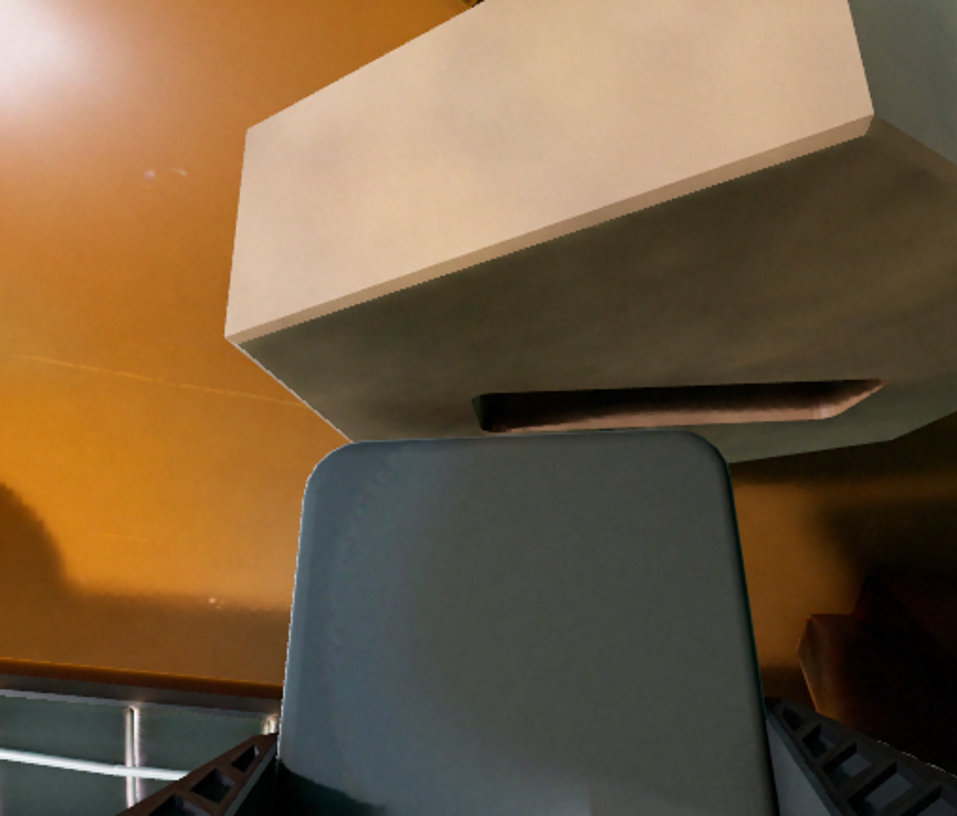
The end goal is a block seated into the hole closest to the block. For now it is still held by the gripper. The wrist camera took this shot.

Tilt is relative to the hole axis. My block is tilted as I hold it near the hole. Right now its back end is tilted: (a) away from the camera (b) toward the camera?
b

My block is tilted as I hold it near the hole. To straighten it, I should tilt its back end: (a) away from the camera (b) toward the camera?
a

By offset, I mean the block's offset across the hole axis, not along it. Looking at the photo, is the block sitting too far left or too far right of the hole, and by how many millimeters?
Too far left, 25.2 mm

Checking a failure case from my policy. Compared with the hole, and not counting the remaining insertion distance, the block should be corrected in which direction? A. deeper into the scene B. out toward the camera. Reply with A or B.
A
